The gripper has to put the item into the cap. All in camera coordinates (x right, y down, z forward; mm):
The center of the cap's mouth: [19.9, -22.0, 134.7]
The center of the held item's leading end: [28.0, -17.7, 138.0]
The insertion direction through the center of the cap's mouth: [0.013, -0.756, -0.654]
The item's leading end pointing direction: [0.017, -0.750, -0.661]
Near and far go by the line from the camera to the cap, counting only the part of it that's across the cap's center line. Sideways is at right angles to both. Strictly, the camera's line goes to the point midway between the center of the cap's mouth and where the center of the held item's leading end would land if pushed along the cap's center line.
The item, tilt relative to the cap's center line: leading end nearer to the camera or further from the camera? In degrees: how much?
0 degrees
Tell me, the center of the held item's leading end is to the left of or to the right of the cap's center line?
Right
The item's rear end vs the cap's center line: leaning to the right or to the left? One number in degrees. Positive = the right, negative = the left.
0
